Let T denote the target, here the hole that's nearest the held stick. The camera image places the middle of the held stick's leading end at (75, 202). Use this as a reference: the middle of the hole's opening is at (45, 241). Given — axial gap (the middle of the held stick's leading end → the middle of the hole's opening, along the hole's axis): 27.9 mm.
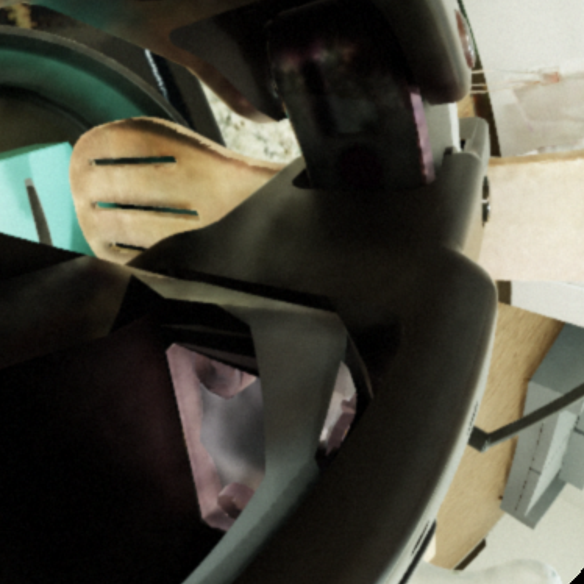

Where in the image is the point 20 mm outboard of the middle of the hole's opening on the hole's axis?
(70, 248)
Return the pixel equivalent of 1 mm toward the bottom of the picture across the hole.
2.2
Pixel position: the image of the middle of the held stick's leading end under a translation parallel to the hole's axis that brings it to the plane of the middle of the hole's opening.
(40, 197)
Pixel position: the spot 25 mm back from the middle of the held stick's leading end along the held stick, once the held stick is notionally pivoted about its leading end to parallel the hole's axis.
(116, 207)
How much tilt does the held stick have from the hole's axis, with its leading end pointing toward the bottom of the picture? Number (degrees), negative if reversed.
+1.2
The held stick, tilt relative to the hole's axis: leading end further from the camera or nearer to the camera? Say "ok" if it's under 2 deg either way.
ok
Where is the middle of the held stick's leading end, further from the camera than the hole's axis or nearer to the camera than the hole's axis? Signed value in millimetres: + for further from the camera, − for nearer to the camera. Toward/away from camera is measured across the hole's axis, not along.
-7.0
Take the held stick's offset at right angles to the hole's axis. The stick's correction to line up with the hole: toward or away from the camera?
Away
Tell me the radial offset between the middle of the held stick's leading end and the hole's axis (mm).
19.7 mm
